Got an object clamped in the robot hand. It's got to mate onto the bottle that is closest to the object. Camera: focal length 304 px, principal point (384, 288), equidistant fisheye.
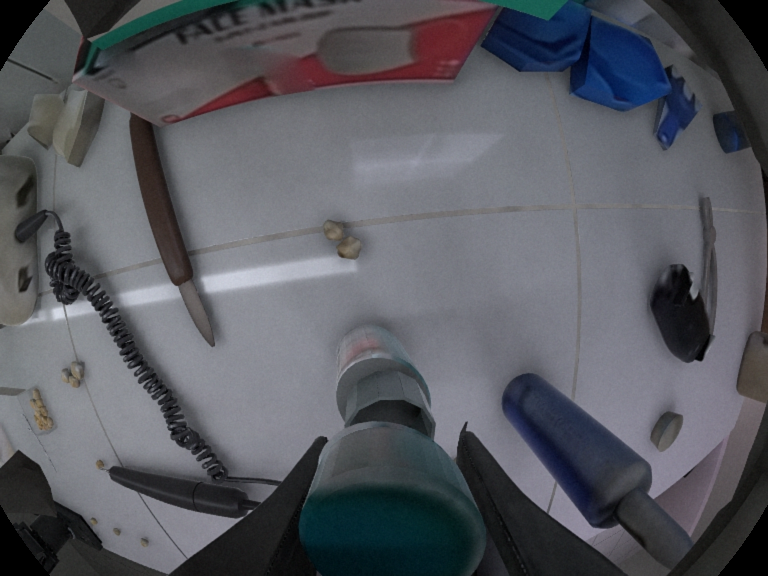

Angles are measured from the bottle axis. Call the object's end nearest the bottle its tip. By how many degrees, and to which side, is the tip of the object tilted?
6° to the right
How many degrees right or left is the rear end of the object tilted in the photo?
6° left.
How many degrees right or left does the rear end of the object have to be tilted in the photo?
6° right.
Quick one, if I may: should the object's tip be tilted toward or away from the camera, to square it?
Toward
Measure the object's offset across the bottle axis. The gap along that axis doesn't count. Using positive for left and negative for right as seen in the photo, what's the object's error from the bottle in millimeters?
+2.4 mm
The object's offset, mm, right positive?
-2.4 mm
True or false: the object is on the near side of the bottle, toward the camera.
True
